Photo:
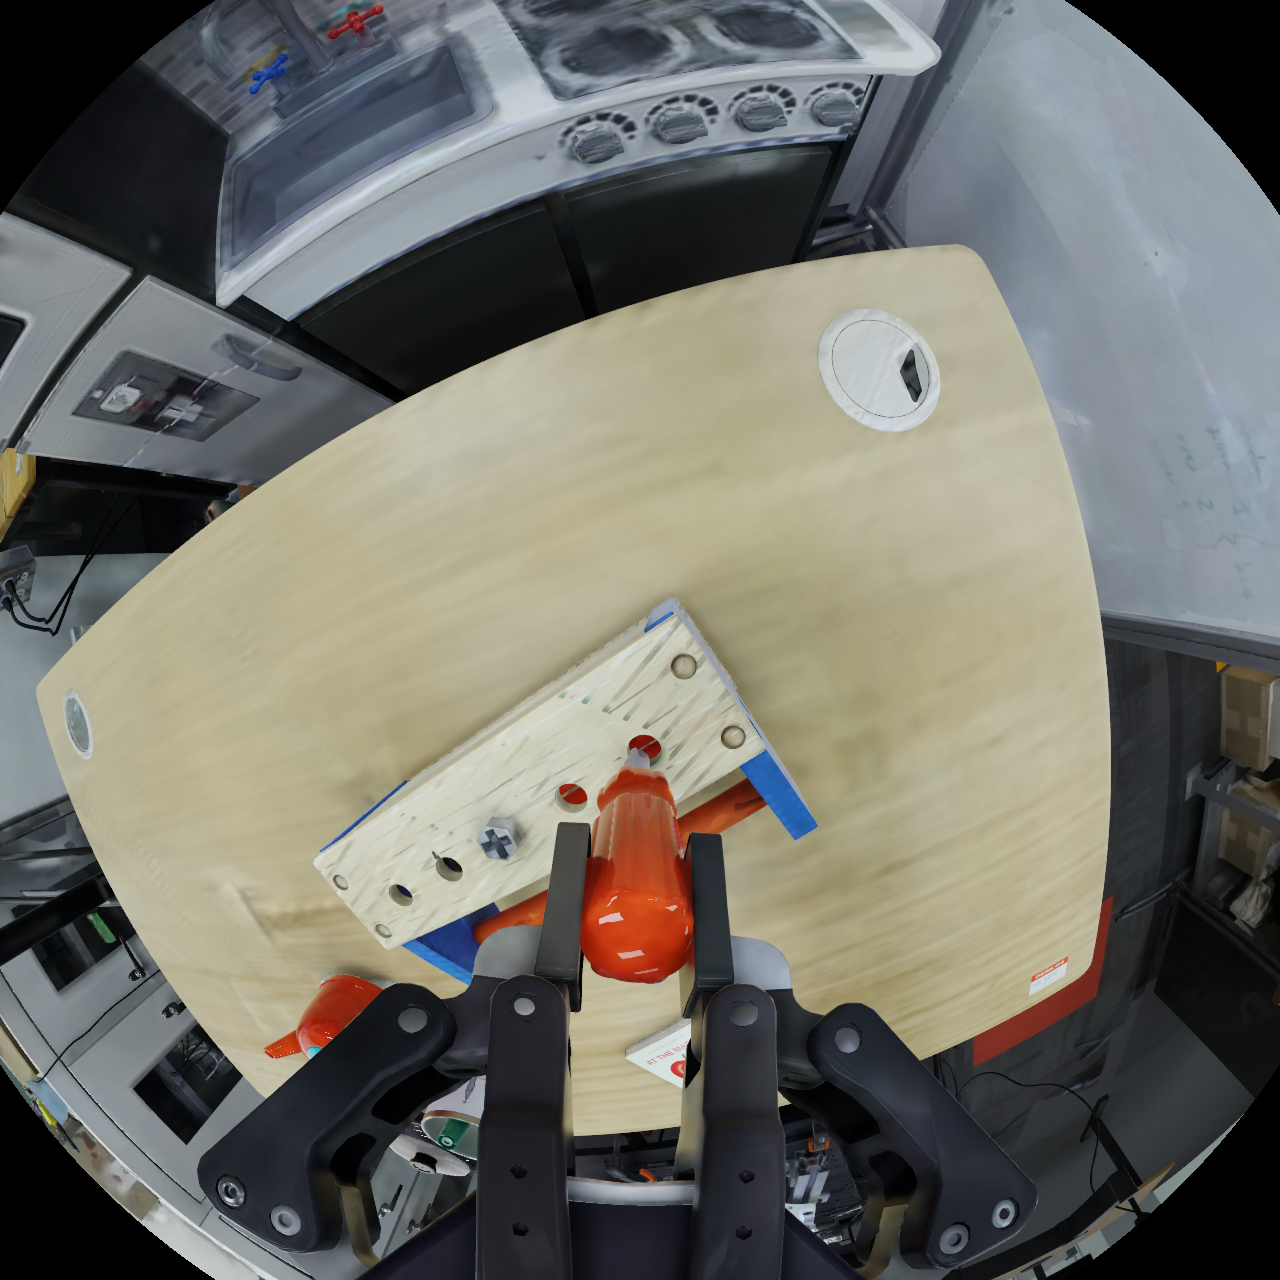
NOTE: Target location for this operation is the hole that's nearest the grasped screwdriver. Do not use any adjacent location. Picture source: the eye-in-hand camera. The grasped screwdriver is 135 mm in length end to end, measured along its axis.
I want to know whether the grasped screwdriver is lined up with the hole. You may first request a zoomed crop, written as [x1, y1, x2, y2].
[590, 710, 690, 810]
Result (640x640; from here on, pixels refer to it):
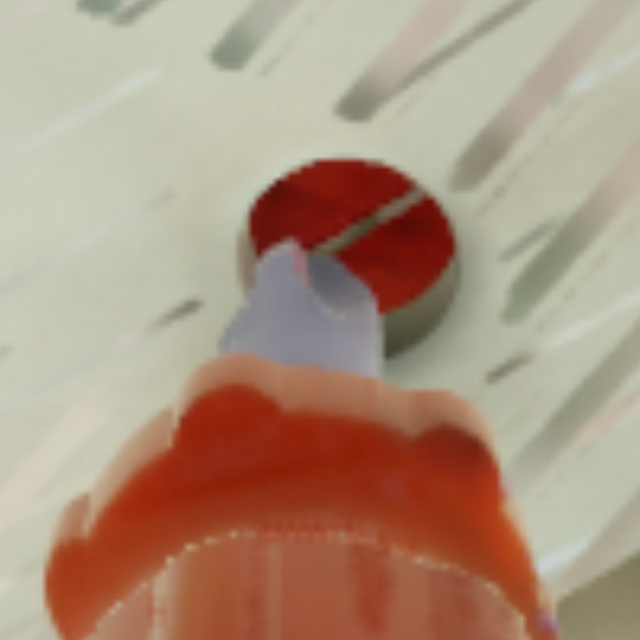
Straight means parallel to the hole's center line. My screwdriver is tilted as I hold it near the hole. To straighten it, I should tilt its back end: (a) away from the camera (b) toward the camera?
a
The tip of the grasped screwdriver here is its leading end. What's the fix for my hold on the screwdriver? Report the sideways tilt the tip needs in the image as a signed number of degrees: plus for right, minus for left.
3°
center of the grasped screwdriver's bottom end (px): (298, 275)
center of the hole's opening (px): (346, 262)
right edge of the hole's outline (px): (455, 279)
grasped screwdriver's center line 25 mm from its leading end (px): (301, 392)
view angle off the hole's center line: 20°
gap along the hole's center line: 1.7 mm
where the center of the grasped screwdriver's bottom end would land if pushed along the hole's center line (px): (300, 266)
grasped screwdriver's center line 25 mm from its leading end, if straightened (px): (272, 419)
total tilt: 6°
